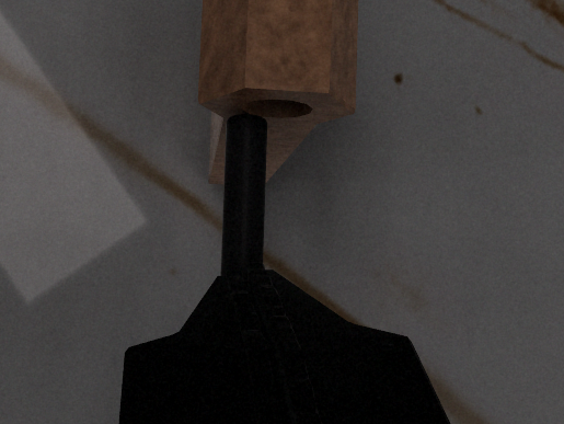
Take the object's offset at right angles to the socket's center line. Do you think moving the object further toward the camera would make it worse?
No
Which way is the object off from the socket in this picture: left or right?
left
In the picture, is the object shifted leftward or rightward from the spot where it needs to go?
It's shifted leftward.
